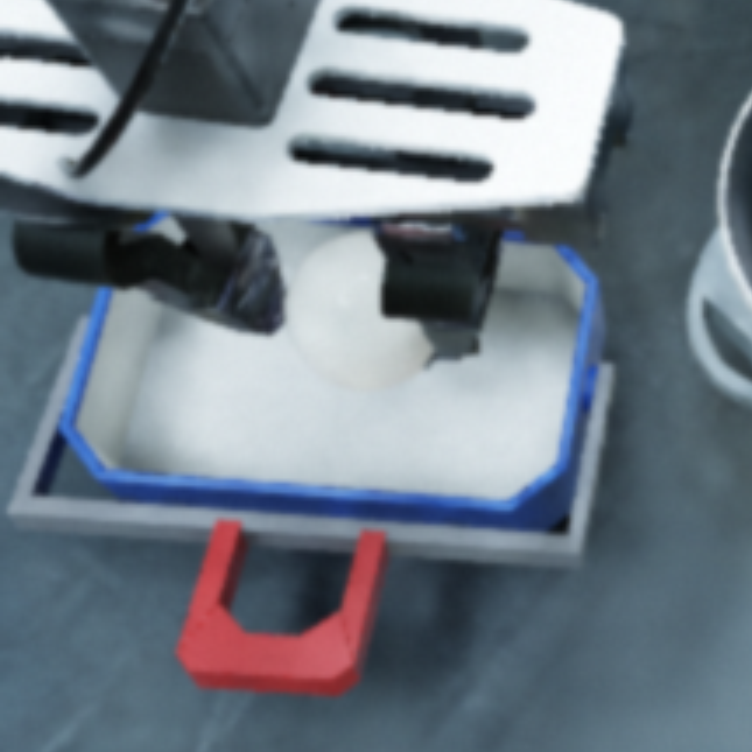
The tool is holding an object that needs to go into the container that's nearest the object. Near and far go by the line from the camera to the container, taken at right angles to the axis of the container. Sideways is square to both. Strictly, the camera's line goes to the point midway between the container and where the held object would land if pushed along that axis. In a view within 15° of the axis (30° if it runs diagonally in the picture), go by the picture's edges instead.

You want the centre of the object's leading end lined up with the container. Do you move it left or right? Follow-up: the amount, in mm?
11.2 mm left
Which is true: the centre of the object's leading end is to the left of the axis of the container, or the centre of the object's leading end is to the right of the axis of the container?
Right
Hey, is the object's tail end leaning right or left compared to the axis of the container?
Left
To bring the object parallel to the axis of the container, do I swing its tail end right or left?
Right
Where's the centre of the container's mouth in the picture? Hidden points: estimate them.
(340, 350)
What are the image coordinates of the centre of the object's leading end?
(376, 319)
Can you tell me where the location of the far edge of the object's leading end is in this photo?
(344, 258)
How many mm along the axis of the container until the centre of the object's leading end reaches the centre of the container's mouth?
Can't tell exactly from this far: roughly 0 to 27 mm. A closer look would help.
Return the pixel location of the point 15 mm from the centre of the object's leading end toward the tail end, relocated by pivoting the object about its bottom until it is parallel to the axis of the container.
(367, 299)
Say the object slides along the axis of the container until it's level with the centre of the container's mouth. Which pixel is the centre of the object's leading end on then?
(385, 335)
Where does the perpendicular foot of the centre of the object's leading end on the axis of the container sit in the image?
(330, 334)
